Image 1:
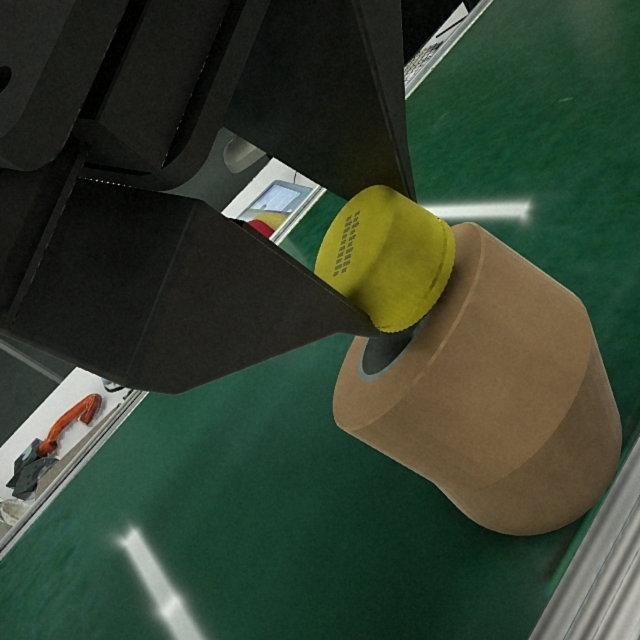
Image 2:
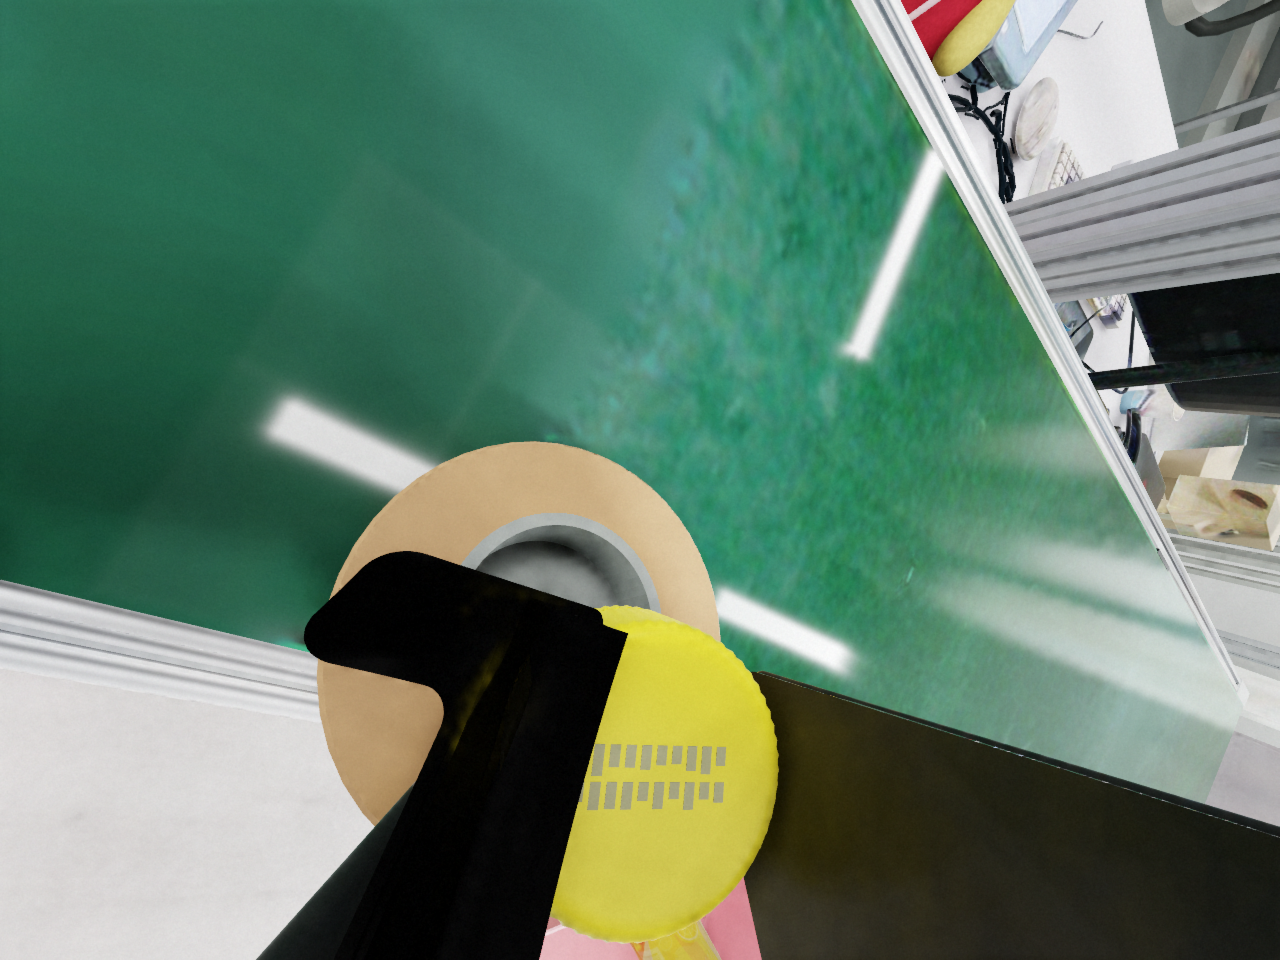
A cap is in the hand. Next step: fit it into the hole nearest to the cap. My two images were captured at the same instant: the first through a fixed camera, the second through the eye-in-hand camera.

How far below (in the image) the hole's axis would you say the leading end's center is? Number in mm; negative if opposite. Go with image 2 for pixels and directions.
13.4

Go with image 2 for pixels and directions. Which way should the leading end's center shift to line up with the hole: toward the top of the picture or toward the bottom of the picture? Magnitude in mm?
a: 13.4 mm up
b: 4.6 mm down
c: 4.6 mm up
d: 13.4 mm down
a

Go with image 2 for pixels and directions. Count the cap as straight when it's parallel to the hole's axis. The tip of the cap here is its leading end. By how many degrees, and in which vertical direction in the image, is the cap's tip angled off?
12° up

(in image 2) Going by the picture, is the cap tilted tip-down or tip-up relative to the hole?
tip-up

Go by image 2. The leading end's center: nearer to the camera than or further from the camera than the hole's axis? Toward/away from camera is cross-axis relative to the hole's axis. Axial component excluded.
further

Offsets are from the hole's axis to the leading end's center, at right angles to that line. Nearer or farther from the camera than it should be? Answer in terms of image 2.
farther

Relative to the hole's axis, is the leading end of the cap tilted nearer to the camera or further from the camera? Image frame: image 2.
further

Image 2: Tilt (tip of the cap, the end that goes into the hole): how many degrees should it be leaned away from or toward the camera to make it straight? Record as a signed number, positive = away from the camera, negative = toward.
-15°

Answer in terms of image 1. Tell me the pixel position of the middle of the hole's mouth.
(397, 322)

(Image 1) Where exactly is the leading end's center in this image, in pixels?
(407, 274)

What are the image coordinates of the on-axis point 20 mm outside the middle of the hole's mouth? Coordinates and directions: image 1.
(338, 283)

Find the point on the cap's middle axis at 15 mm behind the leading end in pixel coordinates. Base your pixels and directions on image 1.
(362, 250)

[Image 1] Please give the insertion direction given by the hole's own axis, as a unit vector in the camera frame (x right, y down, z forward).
[0.84, 0.52, 0.17]

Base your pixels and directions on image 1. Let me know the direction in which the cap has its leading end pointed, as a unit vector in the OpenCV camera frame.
[0.82, 0.35, 0.45]

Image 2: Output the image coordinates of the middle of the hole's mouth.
(564, 624)

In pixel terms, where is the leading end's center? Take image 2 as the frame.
(615, 717)

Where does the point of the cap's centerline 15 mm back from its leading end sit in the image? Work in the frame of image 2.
(642, 759)

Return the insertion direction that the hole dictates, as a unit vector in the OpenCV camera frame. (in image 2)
[-0.50, 0.34, 0.79]

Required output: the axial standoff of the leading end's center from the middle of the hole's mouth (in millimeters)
7.5 mm

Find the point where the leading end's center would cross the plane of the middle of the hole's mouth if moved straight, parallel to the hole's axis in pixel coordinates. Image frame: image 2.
(593, 714)

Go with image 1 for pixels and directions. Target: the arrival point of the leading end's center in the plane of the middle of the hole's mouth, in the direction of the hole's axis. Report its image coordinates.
(430, 290)
